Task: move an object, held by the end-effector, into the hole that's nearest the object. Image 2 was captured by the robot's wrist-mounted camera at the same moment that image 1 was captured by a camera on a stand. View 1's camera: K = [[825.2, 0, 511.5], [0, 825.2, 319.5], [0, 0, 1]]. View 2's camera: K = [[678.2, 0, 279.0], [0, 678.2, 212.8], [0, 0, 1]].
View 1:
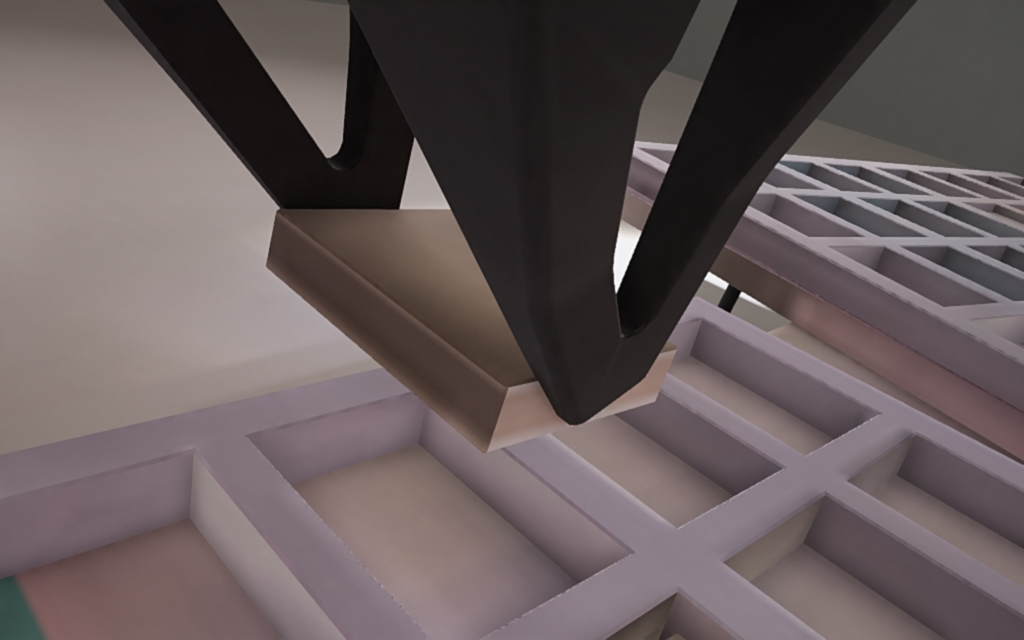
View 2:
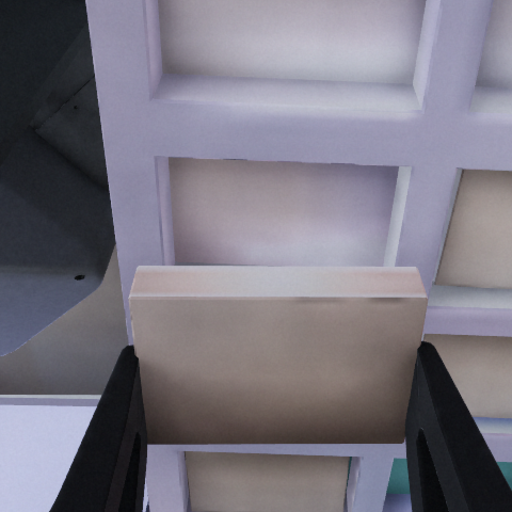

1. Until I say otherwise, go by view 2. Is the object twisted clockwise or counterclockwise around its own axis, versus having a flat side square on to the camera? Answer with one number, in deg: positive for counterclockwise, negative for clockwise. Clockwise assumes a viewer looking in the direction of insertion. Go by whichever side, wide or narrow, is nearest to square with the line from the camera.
-2.2
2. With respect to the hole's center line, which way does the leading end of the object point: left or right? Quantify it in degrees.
left, 2.2 degrees
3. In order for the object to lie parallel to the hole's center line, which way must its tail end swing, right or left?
left
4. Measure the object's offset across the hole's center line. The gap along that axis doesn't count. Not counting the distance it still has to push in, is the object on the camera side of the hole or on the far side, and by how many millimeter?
On the far side, 2.4 mm.
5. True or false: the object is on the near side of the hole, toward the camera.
False
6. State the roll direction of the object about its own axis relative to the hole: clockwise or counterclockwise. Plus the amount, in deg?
counterclockwise, 1.0 degrees
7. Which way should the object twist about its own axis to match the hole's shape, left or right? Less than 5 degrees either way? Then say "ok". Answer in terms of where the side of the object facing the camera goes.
ok
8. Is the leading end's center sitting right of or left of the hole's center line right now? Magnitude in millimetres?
left, 0.4 mm
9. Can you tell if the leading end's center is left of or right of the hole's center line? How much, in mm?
left, 0.4 mm
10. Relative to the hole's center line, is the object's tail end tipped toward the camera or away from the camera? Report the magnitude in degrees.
toward, 4.3 degrees
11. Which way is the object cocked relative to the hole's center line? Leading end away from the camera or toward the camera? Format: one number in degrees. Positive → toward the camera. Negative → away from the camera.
-4.3
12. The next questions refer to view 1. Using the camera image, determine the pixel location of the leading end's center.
(457, 334)
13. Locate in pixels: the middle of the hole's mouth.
(436, 493)
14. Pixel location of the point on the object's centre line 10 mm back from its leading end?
(475, 276)
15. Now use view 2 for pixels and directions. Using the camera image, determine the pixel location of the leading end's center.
(276, 341)
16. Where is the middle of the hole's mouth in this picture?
(280, 236)
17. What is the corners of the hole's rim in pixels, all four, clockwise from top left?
(155, 156), (413, 167), (389, 305), (166, 296)
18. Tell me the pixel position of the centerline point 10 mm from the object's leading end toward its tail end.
(277, 377)
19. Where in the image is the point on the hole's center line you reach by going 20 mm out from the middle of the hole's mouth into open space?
(279, 293)
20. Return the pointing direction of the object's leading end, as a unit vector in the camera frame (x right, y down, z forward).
[-0.02, -0.51, 0.86]
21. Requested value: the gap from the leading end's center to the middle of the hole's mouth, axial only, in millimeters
31.5 mm
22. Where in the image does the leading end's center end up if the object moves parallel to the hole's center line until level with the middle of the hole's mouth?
(279, 244)
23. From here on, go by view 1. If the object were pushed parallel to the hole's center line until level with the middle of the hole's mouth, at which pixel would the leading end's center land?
(423, 497)
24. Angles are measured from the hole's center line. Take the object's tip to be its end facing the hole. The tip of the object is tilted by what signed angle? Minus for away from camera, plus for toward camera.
+1.6°
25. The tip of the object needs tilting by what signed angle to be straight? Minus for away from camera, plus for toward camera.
-1.6°
